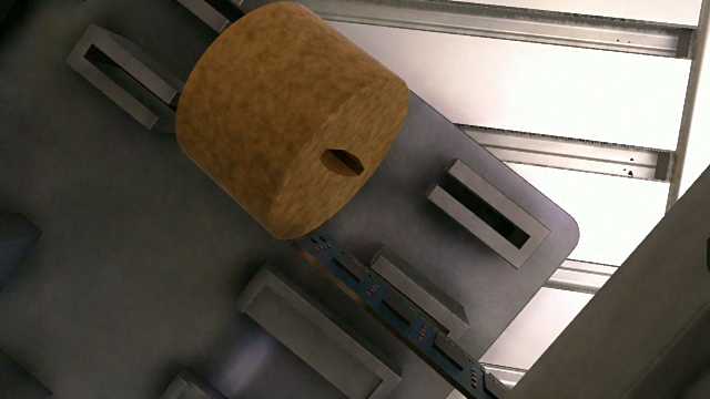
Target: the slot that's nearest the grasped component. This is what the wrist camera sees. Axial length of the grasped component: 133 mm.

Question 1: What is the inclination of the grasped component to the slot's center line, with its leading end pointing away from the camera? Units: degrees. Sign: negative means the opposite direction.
-7
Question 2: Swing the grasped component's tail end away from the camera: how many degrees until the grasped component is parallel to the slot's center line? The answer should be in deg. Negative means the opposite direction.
-7
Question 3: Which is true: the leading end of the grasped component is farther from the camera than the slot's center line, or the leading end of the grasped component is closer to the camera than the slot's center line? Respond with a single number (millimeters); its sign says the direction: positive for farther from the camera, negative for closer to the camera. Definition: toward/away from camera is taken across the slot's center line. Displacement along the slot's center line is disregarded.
-7.1
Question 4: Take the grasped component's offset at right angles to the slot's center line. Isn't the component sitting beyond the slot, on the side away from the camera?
No
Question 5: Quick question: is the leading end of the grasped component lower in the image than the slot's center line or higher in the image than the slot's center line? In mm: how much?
20.0 mm lower
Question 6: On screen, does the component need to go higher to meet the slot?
Yes
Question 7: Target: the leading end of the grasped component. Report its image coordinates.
(311, 239)
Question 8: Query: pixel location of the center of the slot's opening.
(344, 164)
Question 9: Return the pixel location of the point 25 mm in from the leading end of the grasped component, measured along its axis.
(389, 306)
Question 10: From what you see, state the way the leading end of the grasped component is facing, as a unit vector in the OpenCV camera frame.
[-0.76, -0.63, 0.17]
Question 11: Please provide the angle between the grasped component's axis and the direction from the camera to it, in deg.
80
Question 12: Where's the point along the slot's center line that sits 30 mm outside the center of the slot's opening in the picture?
(431, 236)
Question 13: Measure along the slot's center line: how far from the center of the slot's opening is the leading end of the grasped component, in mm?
8.9 mm
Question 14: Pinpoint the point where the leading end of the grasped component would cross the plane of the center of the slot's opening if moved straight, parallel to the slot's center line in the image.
(286, 216)
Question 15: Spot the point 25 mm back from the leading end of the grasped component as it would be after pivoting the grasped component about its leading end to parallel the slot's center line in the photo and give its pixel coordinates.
(386, 307)
